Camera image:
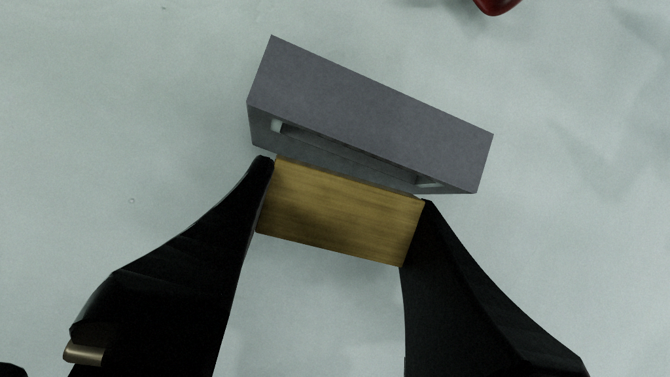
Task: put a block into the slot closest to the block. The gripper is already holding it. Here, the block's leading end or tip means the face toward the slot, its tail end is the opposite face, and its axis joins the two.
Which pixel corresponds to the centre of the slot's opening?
(356, 157)
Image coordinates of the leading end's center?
(350, 177)
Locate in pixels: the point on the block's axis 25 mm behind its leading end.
(331, 238)
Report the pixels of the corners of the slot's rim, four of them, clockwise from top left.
(282, 122), (437, 183), (414, 184), (279, 132)
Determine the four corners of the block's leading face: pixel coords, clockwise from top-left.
(276, 153), (411, 193), (426, 201), (275, 157)
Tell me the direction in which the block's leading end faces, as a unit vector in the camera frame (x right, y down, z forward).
[0.30, -0.94, -0.15]
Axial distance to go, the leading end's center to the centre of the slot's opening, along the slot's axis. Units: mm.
8.5 mm
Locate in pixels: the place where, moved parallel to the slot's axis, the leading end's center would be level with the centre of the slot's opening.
(357, 156)
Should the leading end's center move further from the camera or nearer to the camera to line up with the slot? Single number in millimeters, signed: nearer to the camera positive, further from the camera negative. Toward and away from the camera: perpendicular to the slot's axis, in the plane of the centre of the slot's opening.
-1.9
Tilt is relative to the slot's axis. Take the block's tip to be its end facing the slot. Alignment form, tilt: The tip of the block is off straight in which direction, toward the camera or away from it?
The tip is off straight by 14° toward the camera.
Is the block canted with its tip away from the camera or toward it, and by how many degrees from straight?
Tip toward the camera, 14°
